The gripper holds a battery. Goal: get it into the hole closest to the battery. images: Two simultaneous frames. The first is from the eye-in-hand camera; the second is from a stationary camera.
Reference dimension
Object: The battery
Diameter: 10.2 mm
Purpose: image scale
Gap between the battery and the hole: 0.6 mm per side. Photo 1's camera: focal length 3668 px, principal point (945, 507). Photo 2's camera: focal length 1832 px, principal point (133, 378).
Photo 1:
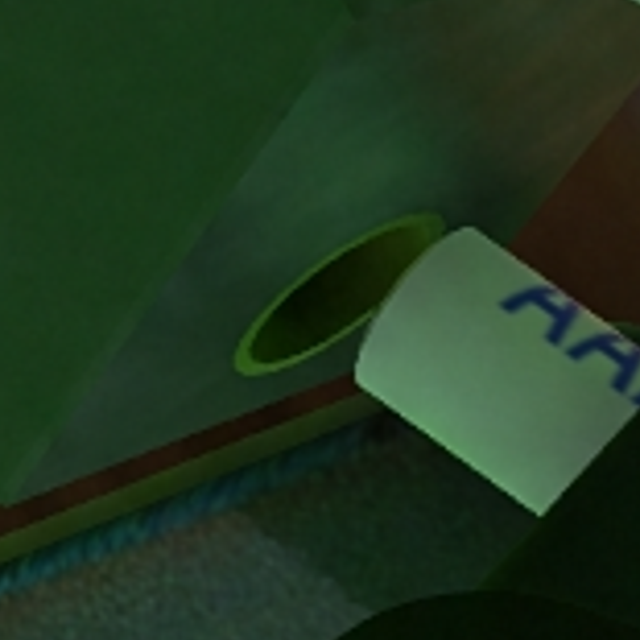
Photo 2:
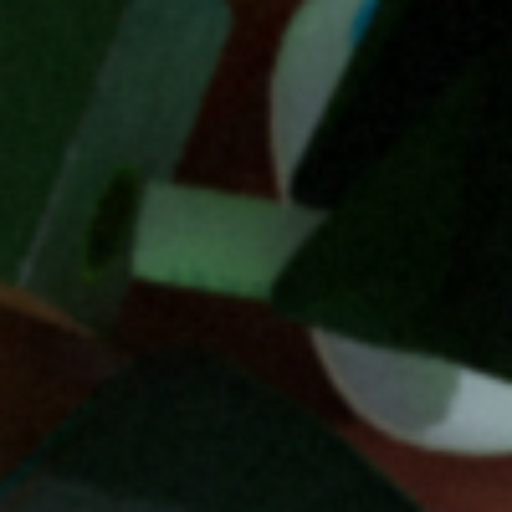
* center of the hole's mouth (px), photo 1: (340, 294)
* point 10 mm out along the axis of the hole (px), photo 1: (451, 441)
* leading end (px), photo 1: (409, 300)
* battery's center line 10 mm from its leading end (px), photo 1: (558, 408)
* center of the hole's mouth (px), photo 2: (110, 222)
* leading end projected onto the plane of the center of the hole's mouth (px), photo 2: (120, 222)
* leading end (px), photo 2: (137, 228)

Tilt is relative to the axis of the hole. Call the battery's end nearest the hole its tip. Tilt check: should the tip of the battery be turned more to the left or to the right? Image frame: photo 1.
right
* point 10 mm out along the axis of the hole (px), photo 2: (197, 252)
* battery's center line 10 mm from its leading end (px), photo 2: (230, 243)
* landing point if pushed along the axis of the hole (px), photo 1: (386, 271)

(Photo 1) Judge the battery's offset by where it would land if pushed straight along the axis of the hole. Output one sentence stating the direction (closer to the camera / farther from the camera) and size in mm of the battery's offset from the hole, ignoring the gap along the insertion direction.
The battery is 1.7 mm farther from the camera.

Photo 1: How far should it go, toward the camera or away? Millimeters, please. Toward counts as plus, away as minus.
+1.7 mm

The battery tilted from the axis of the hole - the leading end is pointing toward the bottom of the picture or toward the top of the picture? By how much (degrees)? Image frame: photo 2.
down, 10°

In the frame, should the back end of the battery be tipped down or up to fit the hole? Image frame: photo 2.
down
